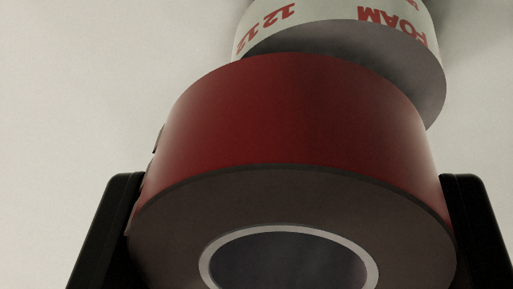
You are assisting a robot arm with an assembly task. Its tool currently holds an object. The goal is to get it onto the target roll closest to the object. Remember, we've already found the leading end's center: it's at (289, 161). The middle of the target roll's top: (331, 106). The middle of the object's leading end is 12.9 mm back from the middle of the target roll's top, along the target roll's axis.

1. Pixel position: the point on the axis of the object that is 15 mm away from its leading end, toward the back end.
(287, 222)

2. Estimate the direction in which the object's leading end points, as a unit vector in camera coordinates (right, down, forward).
[0.08, -0.70, 0.70]

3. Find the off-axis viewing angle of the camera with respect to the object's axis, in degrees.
47°

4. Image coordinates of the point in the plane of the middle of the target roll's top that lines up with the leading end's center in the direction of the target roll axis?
(292, 112)

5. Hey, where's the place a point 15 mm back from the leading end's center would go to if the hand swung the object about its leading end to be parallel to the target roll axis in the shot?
(286, 229)

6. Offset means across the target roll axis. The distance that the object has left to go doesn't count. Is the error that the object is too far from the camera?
Yes

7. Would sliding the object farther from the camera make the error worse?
Yes

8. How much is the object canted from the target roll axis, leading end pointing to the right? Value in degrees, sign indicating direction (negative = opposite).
-1

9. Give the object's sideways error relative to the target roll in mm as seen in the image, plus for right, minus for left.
-9 mm

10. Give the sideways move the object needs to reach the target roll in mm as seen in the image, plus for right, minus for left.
+9 mm

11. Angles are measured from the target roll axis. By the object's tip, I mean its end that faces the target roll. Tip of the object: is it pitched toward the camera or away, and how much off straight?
Away, 9°
